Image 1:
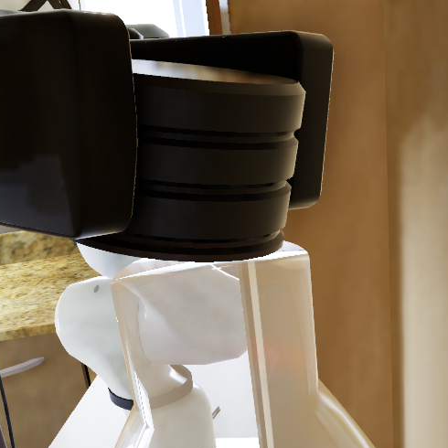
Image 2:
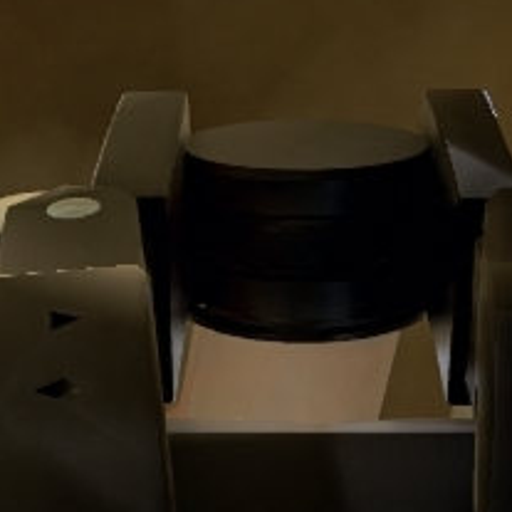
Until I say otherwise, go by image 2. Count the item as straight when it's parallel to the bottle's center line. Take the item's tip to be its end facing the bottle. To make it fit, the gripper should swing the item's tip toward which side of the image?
Left
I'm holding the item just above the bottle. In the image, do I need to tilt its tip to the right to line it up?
No
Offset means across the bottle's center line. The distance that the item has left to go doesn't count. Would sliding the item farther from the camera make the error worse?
No
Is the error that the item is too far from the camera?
No
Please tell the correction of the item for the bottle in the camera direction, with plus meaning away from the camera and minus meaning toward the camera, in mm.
+6.7 mm
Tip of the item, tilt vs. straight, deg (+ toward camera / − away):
7°
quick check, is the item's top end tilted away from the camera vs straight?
yes
